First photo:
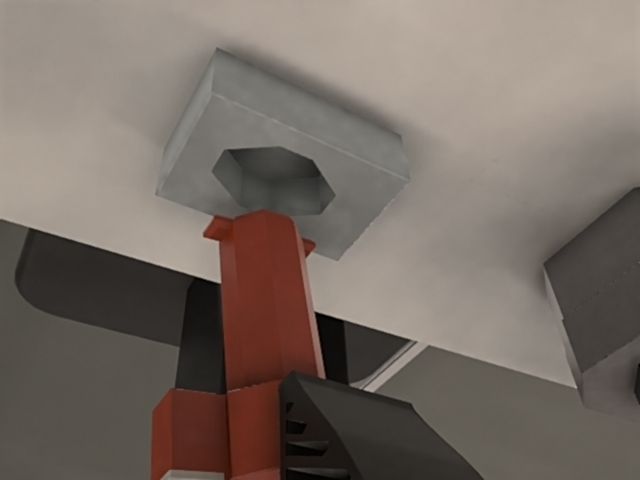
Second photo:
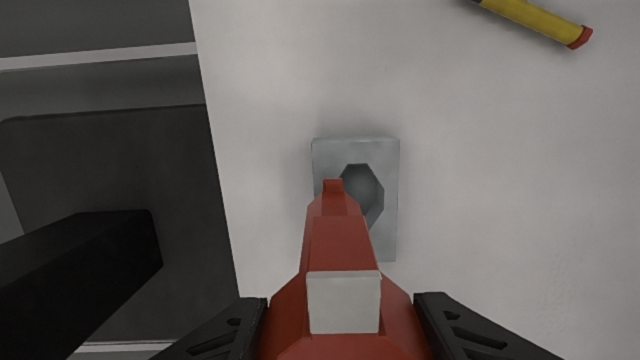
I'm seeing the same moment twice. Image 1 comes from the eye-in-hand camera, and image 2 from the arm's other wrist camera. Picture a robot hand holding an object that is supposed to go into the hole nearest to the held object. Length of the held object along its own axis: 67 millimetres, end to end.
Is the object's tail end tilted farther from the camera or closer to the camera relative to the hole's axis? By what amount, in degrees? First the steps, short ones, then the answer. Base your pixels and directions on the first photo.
Leading end at (260, 233)
30 mm back along its center line: (271, 332)
If it were straight, that would be at (257, 328)
The difference has a component of 3.9 px farther from the camera
At about 2.53 px/mm, that's 3.9 / 2.53 = 1.5 mm
Its tail end leans asin(1.5 / 30) = 3° that way, so its leading end points closer to the camera
Final answer: 3 degrees farther

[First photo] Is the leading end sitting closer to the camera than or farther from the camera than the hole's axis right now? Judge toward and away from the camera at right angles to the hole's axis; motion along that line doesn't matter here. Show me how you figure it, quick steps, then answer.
The first photo: leading end at (260, 233), hole at (275, 183)
The second photo: leading end at (333, 210), hole at (357, 200)
Let g be the gap along the axis, d the offset away from the first photo's camera, and s the offset to the right in the first photo
s ≈ -3.6 mm
In the first photo it looks 12.9 mm out along the axis: 0.67 g + 0.74 d + 0.01 s = 12.9
In the second photo it looks -10.5 mm across the axis (right is positive): -0.99 d + 0.15 s = -10.5
Solving: g = 8.2 mm, d = 10.1 mm
Final answer: Farther

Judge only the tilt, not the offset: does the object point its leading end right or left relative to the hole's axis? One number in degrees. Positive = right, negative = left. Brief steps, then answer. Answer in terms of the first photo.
Leading end at (260, 233)
30 mm back along its center line: (271, 332)
If it were straight, that would be at (257, 328)
The difference has a component of 13.7 px right
At about 4.38 px/mm, that's 13.7 / 4.38 = 3.1 mm
Its tail end leans asin(3.1 / 30) = 6° that way, so its leading end points left
Final answer: -6

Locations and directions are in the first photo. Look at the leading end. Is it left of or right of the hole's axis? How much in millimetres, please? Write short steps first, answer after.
Leading end at (260, 233), hole at (275, 183)
Gap along the axis ≈ 8.3 mm
Pushed straight in, it lands at (260, 211)
Its miss has a component of 13.7 px left
Scale that way ≈ 3.81 px/mm
Offset = 13.7 / 3.81 = 3.6 mm
Final answer: 3.6 mm left
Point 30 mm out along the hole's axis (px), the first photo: (274, 272)
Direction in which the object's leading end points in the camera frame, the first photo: [-0.14, -0.76, 0.63]
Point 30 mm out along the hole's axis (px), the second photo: (368, 231)
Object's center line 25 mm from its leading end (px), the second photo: (335, 248)
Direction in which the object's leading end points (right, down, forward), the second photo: [0.02, -0.37, 0.93]
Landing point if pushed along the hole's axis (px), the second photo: (332, 203)

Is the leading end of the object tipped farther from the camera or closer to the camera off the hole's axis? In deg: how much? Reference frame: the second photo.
7 degrees closer

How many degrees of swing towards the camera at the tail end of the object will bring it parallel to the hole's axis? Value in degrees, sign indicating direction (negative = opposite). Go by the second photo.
7
